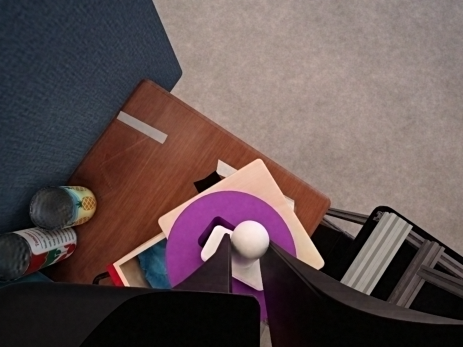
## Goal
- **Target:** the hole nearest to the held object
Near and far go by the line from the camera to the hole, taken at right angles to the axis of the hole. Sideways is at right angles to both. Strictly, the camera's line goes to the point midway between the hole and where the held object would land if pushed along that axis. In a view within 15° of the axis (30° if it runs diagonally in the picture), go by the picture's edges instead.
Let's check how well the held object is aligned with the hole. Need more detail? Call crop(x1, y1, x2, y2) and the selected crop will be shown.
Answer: crop(150, 177, 320, 347)
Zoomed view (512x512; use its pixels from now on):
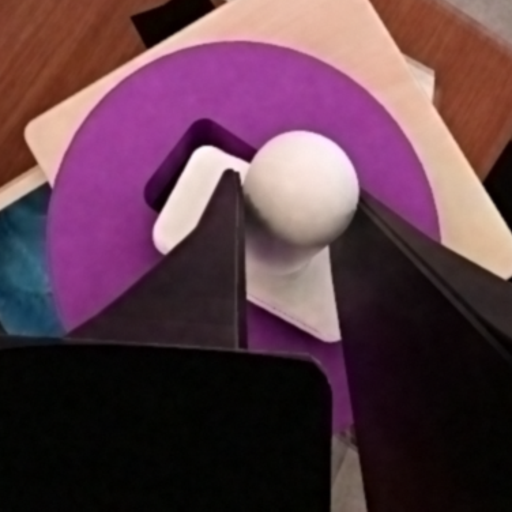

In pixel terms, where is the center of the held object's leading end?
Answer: [263, 241]

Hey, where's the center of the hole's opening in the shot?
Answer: [250, 208]

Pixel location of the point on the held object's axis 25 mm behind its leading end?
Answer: [282, 215]

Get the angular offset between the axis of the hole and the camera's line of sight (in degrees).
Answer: 18

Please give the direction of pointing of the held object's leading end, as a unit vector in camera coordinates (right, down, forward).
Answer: [-0.12, 0.54, 0.83]

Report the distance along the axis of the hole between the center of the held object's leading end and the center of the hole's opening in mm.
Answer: 4.2 mm

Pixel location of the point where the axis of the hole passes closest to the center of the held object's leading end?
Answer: [253, 203]

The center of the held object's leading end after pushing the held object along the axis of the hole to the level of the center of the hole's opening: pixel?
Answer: [261, 245]

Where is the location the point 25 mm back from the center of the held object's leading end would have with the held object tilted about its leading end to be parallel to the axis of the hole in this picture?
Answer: [282, 209]

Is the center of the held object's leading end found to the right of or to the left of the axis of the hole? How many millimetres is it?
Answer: 6.3 mm right

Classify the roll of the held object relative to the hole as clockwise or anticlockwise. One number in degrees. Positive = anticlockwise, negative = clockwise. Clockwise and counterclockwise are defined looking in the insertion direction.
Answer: 8

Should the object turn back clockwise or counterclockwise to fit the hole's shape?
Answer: clockwise

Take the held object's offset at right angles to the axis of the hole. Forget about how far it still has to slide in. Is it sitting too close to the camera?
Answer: Yes

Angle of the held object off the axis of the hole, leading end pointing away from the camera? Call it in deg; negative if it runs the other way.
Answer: 3

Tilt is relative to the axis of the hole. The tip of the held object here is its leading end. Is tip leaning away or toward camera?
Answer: away

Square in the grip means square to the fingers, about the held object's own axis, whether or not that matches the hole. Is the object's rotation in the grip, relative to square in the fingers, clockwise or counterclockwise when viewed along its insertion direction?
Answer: Clockwise
